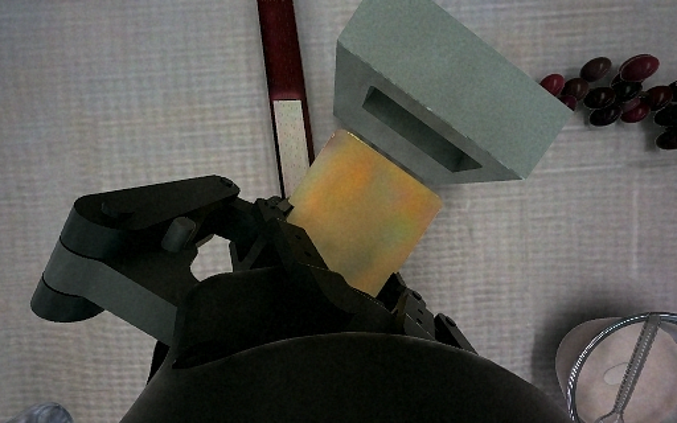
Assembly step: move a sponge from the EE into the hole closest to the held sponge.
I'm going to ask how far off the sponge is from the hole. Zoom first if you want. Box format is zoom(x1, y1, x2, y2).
zoom(230, 0, 560, 330)
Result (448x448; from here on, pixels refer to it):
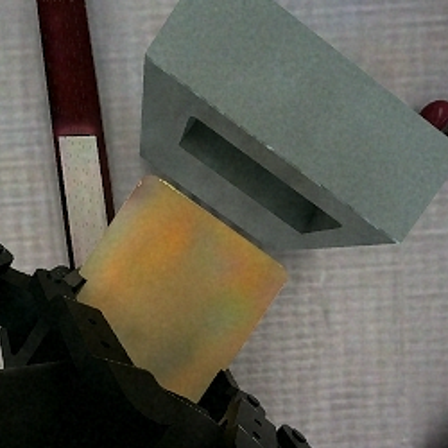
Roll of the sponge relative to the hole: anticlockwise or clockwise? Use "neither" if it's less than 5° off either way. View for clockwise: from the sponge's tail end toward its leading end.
neither
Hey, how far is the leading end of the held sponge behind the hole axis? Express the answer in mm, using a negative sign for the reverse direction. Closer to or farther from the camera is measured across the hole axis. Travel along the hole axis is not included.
-5
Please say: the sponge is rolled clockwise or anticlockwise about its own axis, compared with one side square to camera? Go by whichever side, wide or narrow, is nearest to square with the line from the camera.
Clockwise
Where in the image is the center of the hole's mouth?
[253, 182]
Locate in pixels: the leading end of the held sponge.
[213, 225]
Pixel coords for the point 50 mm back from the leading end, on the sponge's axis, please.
[150, 317]
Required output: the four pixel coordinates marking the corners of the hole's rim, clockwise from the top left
[190, 113], [345, 227], [301, 234], [178, 145]
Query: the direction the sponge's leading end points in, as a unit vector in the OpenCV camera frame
[0.56, -0.83, -0.03]
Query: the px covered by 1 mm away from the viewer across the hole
0.9
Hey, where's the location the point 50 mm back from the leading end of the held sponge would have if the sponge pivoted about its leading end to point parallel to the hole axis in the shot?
[150, 317]
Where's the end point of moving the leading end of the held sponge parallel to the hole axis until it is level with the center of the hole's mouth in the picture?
[248, 173]
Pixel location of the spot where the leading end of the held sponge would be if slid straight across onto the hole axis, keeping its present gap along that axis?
[219, 232]
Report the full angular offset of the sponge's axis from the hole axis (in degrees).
1°
